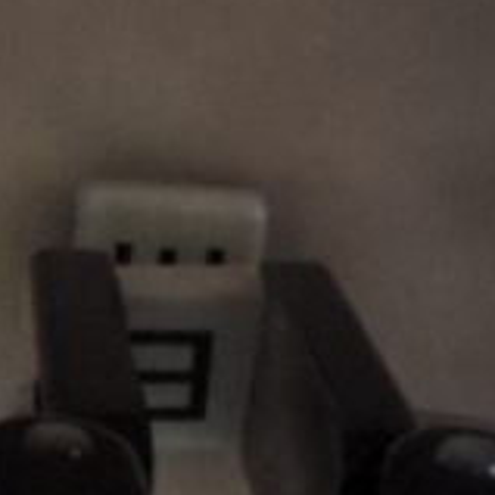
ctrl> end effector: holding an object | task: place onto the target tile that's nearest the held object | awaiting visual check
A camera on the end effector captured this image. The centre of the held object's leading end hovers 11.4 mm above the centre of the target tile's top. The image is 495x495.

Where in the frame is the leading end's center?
[162, 342]
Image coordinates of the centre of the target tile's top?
[166, 280]
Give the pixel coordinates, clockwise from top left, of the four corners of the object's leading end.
[69, 263], [269, 264], [250, 418], [61, 417]
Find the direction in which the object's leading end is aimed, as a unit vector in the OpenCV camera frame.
[0.02, -0.52, 0.86]
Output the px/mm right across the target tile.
9.6
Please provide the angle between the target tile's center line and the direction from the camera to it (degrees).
35.2 deg
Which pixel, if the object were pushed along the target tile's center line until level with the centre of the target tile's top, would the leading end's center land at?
[165, 276]
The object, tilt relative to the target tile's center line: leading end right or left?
left
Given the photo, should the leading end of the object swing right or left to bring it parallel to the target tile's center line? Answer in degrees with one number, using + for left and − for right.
-8.0
